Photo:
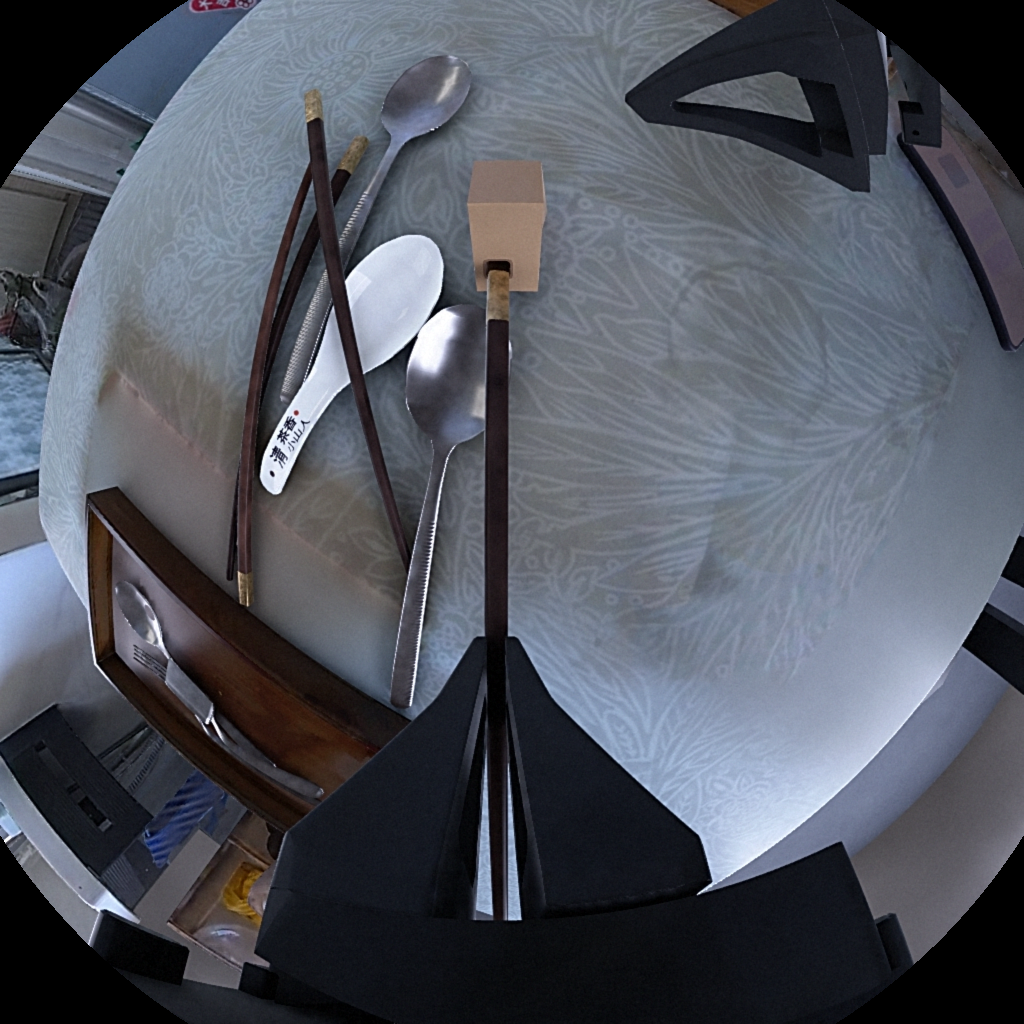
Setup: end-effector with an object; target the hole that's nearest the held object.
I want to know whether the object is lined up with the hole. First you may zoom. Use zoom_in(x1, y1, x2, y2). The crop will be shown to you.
zoom_in(440, 230, 550, 340)
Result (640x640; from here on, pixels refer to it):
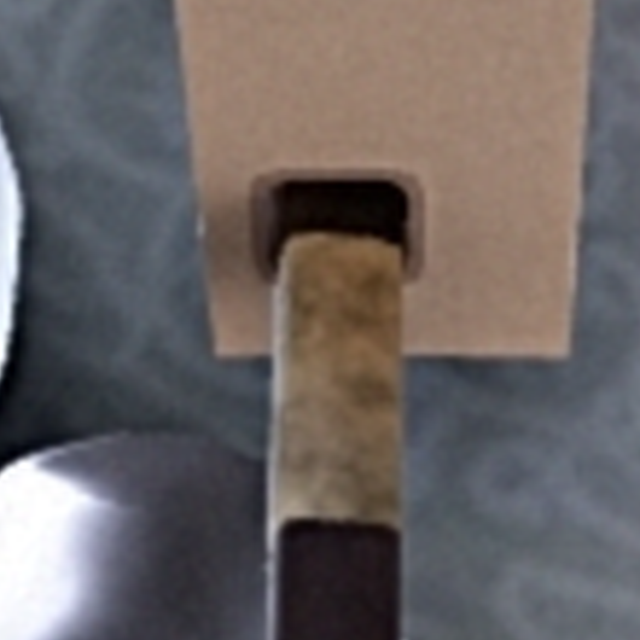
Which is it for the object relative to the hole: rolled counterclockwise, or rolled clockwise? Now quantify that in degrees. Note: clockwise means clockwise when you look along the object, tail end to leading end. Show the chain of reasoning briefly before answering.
Across its leading end, its midline runs from x=279, y=258 to x=398, y=268
Matched to the hole, that would run from x=279, y=264 to x=398, y=262
So it's rolled about 10° clockwise
Answer: 10° clockwise
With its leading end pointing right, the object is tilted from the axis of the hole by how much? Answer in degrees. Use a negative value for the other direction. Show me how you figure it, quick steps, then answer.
Leading end at x=339, y=263
20 mm back along its center line: x=334, y=526
If it were straight, that would be at x=326, y=513
The difference has a component of 9.0 px right
At about 18.37 px/mm, that's 9.0 / 18.37 = 0.5 mm
Its tail end leans asin(0.5 / 20) = 1° that way, so its leading end points left
Answer: -1
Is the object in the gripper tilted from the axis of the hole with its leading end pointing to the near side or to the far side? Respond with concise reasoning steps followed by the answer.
Leading end at x=339, y=263
20 mm back along its center line: x=334, y=526
If it were straight, that would be at x=326, y=513
The difference has a component of 13.5 px to the far side
At about 11.25 px/mm, that's 13.5 / 11.25 = 1.2 mm
Its tail end leans asin(1.2 / 20) = 3° that way, so its leading end points to the near side
Answer: near side
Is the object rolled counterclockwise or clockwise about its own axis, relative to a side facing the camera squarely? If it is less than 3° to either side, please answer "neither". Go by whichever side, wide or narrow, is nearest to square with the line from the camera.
clockwise
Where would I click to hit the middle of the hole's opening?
x=337, y=229
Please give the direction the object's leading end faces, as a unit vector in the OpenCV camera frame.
[0.00, -0.99, 0.16]
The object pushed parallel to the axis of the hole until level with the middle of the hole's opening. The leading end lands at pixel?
x=340, y=232
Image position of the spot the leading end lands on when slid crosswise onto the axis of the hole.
x=336, y=260
